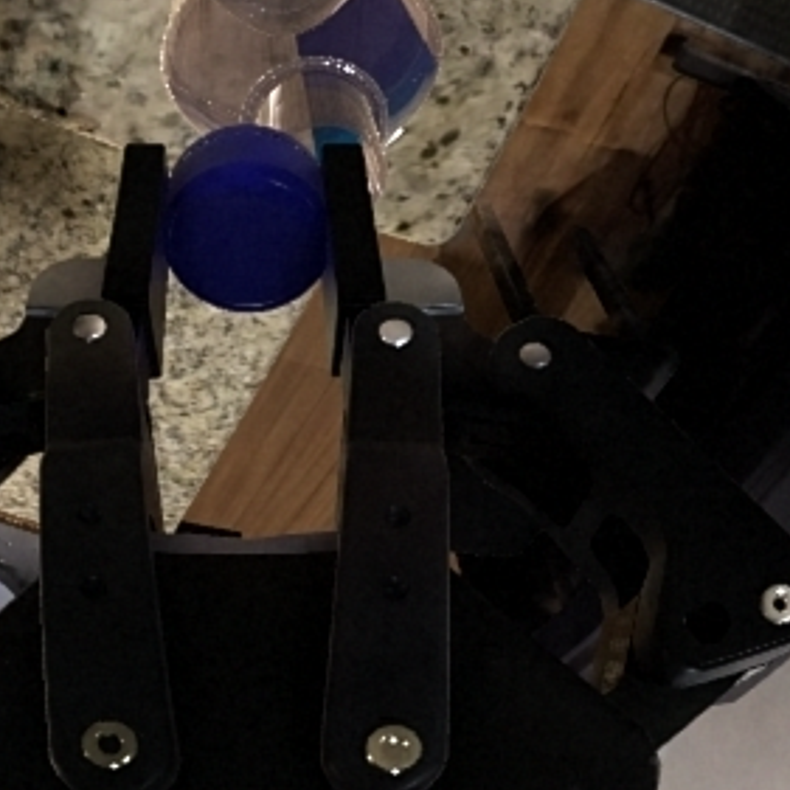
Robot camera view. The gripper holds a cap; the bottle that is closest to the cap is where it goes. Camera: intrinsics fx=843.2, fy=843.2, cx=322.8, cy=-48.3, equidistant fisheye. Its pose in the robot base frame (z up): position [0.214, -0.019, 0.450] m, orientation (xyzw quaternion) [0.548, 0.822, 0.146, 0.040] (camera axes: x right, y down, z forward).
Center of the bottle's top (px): (323,174)
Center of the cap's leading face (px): (247,198)
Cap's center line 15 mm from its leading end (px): (247,235)
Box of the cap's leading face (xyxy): [167, 123, 327, 267]
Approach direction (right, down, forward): [-0.10, -0.28, 0.95]
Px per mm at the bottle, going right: 5.1
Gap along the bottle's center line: 8.1 mm
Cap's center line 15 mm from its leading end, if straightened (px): (249,245)
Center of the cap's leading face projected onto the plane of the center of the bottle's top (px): (246,175)
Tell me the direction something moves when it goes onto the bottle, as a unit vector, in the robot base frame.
[0.00, 0.00, -1.00]
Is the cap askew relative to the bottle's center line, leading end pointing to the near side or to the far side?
Far side
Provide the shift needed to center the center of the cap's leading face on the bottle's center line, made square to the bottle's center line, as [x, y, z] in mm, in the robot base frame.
[-5.5, 13.9, 0.0]
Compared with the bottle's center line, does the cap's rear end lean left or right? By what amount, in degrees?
0°
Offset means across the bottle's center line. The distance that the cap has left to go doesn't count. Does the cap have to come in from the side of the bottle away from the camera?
No
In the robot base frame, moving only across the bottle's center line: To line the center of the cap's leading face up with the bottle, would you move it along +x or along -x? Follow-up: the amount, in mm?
-x, 5.5 mm
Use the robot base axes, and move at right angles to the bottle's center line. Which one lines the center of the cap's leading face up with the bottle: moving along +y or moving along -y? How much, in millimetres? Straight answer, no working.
+y, 13.9 mm
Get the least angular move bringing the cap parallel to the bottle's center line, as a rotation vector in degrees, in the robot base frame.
[-4, 7, 0]
